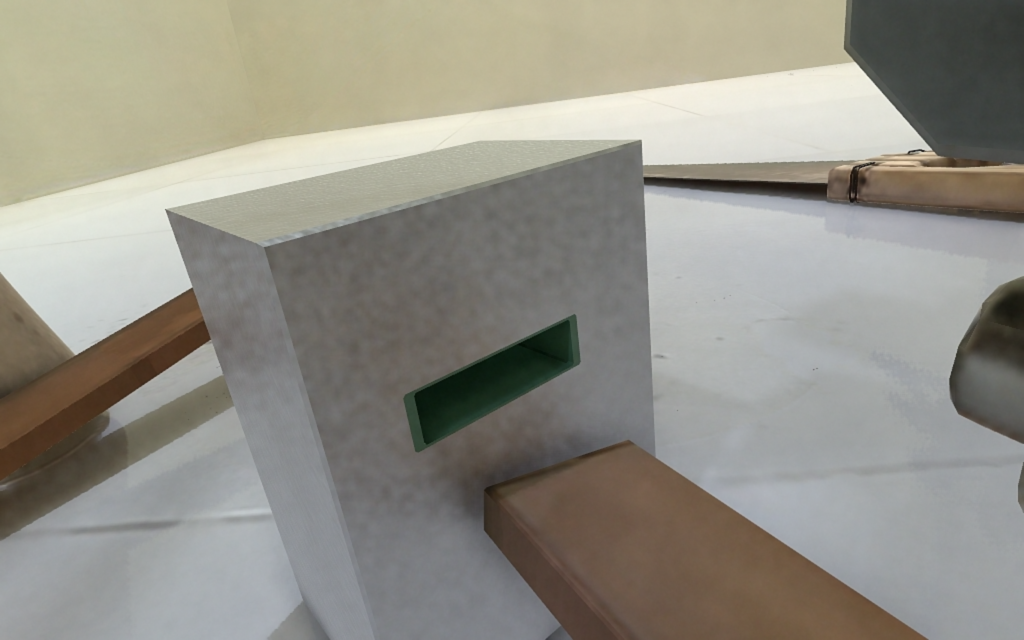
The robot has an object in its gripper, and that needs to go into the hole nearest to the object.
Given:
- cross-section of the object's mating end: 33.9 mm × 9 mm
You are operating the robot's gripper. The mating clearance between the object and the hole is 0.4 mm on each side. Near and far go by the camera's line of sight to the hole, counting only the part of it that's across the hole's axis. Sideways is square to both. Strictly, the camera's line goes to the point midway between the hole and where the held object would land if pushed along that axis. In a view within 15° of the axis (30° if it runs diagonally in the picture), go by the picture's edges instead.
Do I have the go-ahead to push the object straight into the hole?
No. Tilt the object's back end 7.3° up in the image and 7.1° away from the camera, pivoting on its leading end. Turn it 9.5° counterclockwise, as seen from its back end. Shift the object 11.6 mm up in the image and 21.6 mm towards the camera. Then push it straight in.
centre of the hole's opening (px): (502, 377)
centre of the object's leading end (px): (558, 479)
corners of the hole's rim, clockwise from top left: (413, 393), (569, 319), (573, 364), (424, 445)
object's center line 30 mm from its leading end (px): (671, 578)
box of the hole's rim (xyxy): [413, 319, 573, 445]
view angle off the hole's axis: 43.8°
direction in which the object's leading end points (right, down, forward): [-0.50, -0.27, 0.82]
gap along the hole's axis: 4.3 mm
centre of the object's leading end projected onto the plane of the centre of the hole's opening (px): (543, 470)
